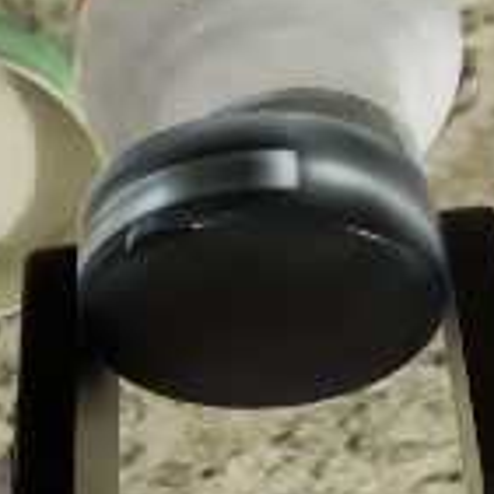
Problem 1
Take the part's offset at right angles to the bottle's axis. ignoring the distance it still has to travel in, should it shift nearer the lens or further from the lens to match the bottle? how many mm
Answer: further from the lens, 2 mm
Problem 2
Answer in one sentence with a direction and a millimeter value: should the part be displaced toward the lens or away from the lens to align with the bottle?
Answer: It should be displaced 2 mm away from the lens.
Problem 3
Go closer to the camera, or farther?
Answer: Farther.
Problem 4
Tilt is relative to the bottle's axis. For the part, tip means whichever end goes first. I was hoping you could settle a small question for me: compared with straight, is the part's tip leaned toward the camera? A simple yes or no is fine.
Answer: Yes
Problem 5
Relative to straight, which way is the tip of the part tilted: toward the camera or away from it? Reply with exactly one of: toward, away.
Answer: toward
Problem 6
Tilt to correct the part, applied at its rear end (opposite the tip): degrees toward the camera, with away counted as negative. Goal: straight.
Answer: 12°
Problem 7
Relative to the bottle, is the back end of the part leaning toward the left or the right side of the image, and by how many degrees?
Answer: Toward the left side, 4 degrees
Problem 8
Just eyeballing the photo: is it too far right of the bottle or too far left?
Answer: It's too far left.
